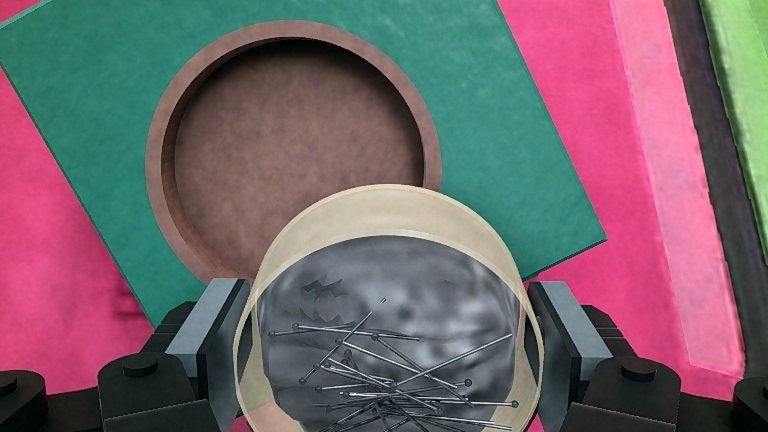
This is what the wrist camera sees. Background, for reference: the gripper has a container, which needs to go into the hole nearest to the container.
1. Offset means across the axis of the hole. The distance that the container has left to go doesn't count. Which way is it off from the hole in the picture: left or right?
Right
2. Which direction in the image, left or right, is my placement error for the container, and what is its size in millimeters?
Right, 21.6 mm
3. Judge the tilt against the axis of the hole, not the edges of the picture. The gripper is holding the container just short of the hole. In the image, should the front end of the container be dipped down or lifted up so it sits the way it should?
down
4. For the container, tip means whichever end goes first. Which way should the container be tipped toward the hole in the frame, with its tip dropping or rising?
dropping
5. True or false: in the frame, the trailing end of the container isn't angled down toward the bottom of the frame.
False
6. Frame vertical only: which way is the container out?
Toward the bottom
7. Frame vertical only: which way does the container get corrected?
Toward the top
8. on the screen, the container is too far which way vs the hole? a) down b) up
a
